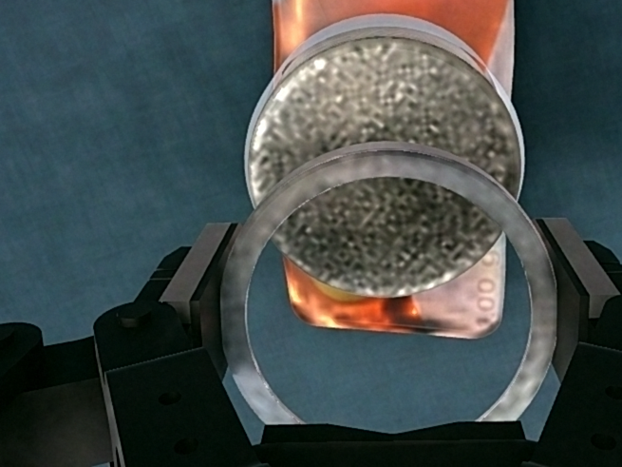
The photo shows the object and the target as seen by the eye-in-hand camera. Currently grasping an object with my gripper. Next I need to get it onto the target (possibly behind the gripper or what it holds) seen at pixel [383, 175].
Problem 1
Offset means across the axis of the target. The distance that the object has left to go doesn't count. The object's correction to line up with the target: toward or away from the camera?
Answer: Toward
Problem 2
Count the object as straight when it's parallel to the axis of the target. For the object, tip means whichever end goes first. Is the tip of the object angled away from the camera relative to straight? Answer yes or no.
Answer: yes
